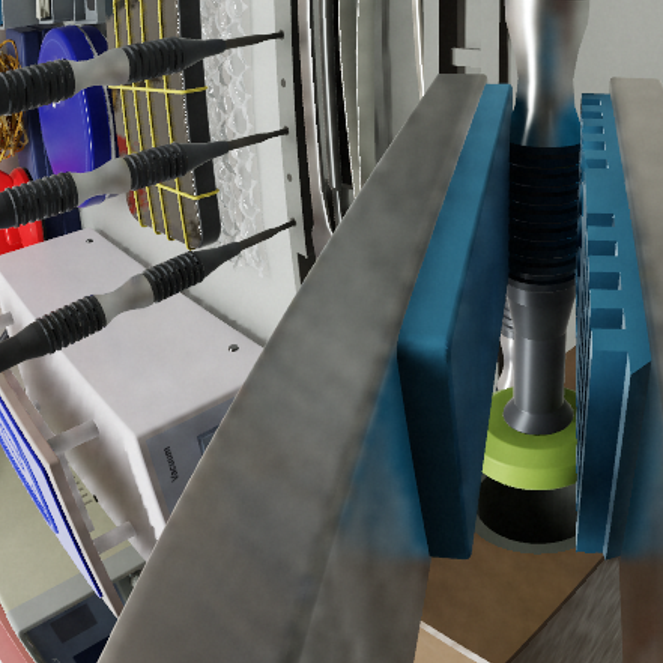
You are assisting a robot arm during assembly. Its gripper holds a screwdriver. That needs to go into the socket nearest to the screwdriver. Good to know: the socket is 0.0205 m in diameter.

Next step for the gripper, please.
Shift the screwdriver 8.7 mm farther from the camera. Then slide it straight in.

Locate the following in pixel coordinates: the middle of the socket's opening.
(537, 499)

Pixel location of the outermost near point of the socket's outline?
(537, 543)

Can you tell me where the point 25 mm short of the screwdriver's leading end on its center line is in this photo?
(541, 284)

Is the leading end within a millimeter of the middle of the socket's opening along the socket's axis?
no

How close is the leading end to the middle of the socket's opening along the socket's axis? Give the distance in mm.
17.8 mm

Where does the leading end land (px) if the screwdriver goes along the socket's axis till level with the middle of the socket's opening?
(536, 536)
